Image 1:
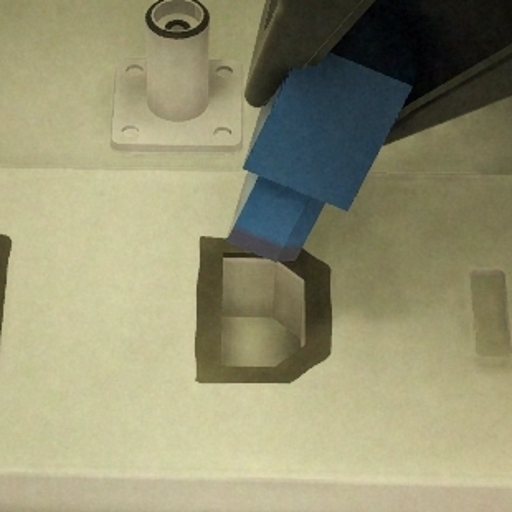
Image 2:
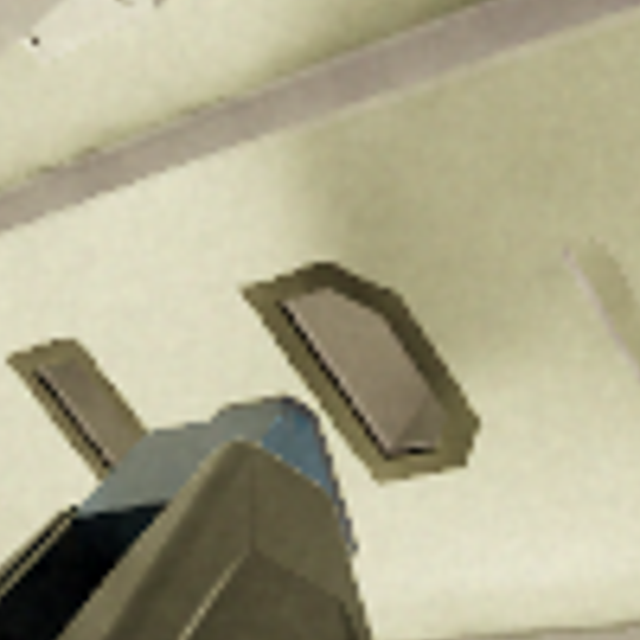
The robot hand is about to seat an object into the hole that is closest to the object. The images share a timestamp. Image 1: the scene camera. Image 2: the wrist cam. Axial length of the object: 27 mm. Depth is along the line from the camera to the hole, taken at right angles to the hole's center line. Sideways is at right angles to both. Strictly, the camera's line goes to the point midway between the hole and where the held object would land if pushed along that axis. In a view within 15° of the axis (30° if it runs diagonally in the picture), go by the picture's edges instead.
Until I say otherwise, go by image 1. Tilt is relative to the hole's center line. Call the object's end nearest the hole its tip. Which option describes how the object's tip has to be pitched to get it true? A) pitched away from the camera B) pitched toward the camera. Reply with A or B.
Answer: A
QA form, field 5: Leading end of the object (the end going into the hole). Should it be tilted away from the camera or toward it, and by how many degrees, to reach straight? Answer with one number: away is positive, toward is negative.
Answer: 14°
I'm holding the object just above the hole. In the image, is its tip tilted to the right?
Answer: No
